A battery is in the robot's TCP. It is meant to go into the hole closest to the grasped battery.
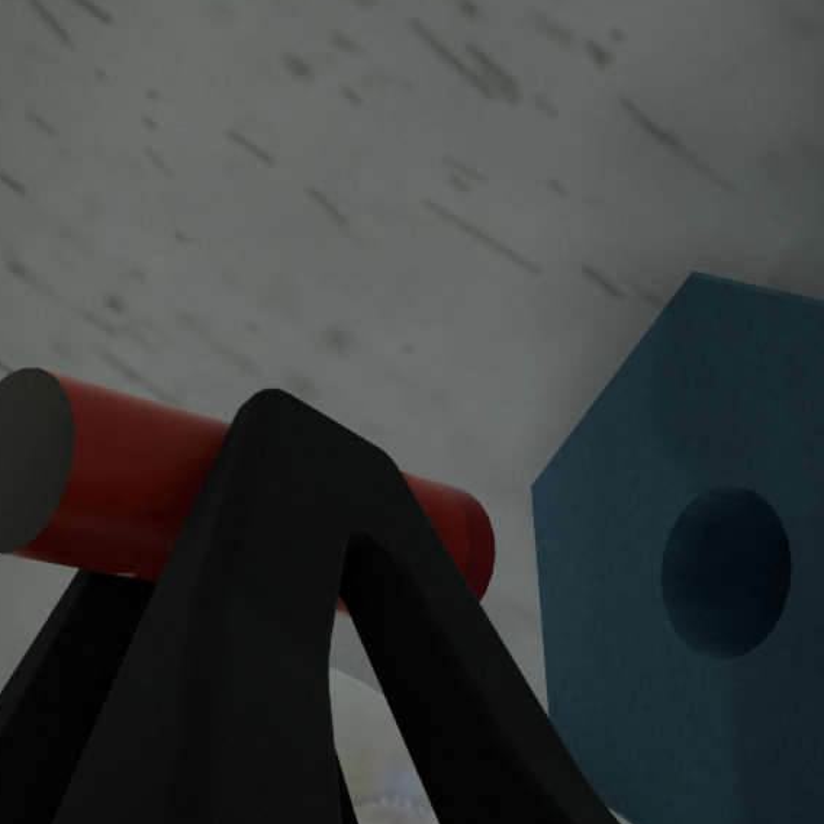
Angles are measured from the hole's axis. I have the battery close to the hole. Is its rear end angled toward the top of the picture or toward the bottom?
Top

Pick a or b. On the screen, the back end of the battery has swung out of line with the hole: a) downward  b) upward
b

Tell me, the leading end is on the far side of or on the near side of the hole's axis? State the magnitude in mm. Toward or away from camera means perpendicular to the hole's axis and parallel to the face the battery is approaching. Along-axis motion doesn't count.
4.9 mm to the far side

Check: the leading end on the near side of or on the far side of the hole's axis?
Far side

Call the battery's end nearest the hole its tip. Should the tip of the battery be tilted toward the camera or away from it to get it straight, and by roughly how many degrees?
Toward the camera, 14°

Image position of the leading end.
(444, 559)

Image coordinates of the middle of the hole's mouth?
(723, 571)

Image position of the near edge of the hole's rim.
(790, 580)

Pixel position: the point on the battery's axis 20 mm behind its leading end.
(295, 525)

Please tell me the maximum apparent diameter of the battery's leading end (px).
147

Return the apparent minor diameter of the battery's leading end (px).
113

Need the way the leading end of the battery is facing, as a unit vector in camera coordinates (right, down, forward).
[0.68, 0.21, 0.70]

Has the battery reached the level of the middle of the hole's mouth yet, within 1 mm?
No

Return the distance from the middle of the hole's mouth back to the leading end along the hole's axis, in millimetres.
31.0

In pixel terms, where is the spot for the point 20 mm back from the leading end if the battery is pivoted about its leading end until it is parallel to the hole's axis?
(259, 536)

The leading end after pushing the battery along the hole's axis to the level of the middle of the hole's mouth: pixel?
(685, 590)

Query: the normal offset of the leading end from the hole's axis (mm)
5.4
